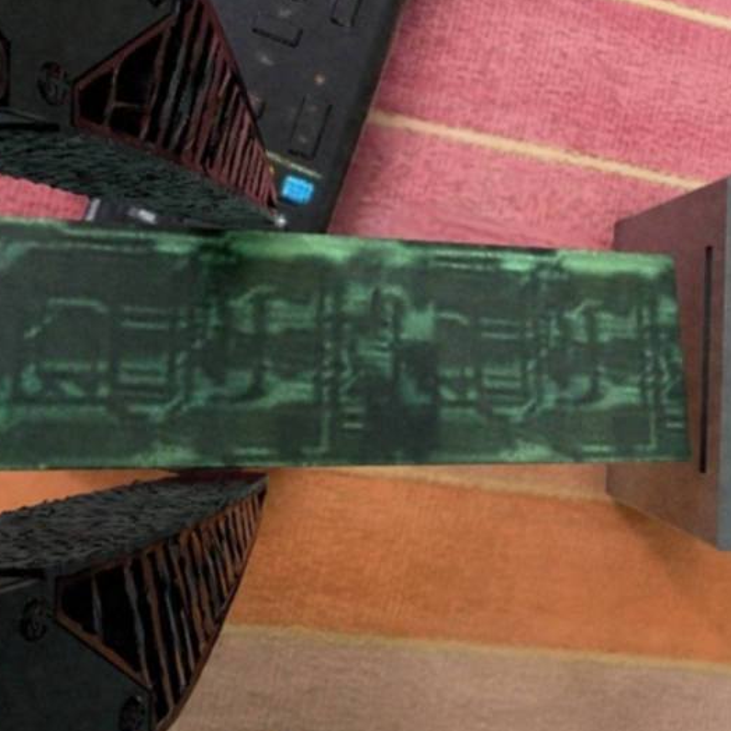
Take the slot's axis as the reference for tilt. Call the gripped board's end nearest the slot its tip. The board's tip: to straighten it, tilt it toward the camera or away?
Toward, by 4.5°.
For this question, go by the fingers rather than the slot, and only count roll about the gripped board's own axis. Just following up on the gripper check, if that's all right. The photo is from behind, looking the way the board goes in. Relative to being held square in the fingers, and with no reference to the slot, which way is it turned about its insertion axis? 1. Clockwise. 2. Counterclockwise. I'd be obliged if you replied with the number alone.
2
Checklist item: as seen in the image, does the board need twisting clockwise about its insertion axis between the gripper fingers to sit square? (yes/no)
Yes
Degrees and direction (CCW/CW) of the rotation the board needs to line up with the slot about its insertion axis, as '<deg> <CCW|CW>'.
17.3 CW
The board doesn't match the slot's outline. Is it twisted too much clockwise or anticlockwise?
anticlockwise
